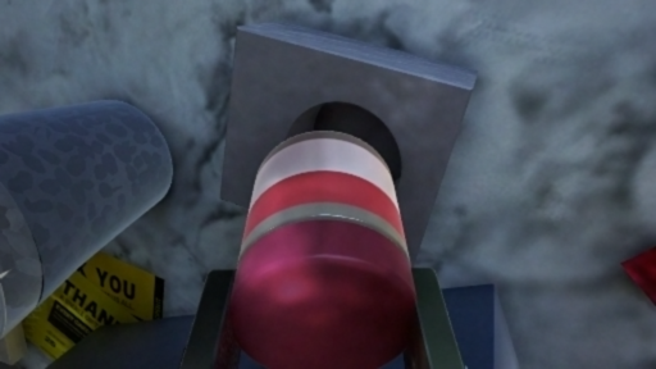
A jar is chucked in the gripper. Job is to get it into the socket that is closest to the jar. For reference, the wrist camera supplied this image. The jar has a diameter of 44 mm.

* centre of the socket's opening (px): [339, 163]
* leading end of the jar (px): [323, 187]
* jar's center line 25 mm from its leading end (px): [324, 240]
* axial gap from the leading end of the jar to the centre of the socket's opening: 24 mm
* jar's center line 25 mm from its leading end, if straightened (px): [293, 221]
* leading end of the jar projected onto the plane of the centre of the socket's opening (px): [345, 164]

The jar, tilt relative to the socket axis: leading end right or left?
left

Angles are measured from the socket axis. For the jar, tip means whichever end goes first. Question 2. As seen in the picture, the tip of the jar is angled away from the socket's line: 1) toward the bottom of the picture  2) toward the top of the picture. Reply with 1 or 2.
2

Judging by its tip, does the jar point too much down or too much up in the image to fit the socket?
up
